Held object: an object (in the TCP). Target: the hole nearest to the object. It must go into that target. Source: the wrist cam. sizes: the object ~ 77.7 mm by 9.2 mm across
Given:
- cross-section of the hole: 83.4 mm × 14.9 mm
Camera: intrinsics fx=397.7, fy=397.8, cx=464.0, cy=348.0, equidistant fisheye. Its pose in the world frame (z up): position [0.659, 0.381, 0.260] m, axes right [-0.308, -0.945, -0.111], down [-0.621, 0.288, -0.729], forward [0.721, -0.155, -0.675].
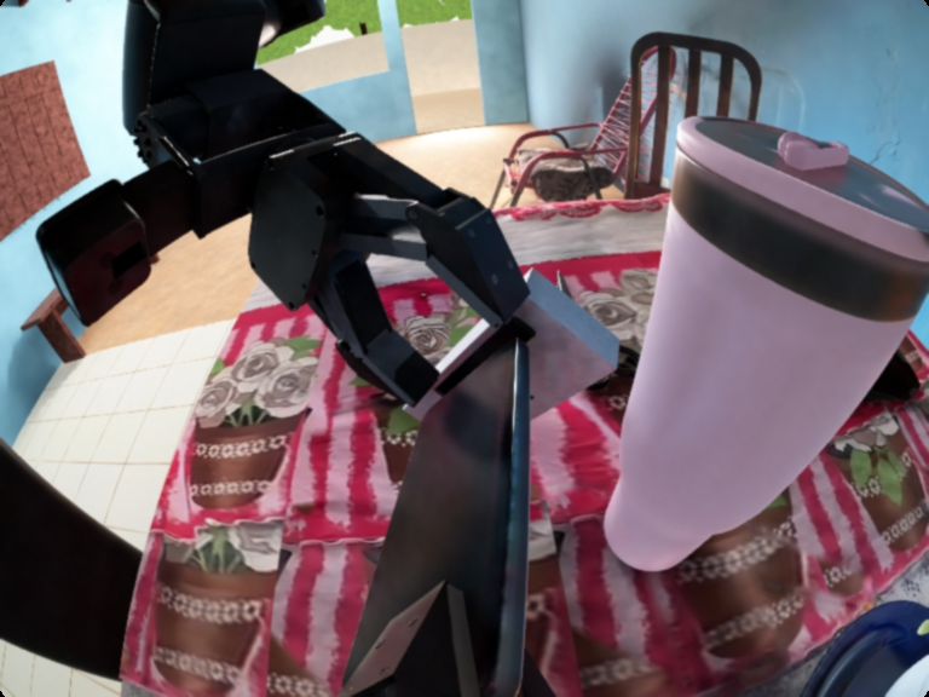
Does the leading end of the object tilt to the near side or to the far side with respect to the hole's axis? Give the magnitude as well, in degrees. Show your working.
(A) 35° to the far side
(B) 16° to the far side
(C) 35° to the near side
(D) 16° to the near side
If it were straight, the object would be seen about 52° from end-on
It's seen about 36° from end-on
Its tail end leans 52 - 36 = 16° to the near side, so its leading end points to the far side
=> B
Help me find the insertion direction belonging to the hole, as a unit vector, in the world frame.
[0.79, -0.62, 0.00]
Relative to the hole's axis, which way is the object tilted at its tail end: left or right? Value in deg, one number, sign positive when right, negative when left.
8
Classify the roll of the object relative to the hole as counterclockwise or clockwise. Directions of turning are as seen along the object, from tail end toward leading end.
clockwise
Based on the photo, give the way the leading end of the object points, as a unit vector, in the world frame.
[0.89, -0.40, -0.21]
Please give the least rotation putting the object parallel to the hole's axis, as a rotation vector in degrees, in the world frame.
[-8, -10, -14]
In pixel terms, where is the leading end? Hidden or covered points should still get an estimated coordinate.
[472, 379]
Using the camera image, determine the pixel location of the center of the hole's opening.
[479, 366]
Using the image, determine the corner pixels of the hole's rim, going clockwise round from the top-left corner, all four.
[436, 388], [511, 319], [534, 336], [454, 401]
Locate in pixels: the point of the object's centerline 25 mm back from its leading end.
[466, 409]
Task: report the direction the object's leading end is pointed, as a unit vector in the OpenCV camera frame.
[0.13, -0.51, 0.85]
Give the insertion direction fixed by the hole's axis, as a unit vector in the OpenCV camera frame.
[0.34, -0.67, 0.66]
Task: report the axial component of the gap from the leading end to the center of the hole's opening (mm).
12.5
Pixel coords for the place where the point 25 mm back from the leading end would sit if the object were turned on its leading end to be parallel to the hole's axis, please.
[456, 415]
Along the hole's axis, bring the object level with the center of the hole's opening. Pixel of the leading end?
[480, 363]
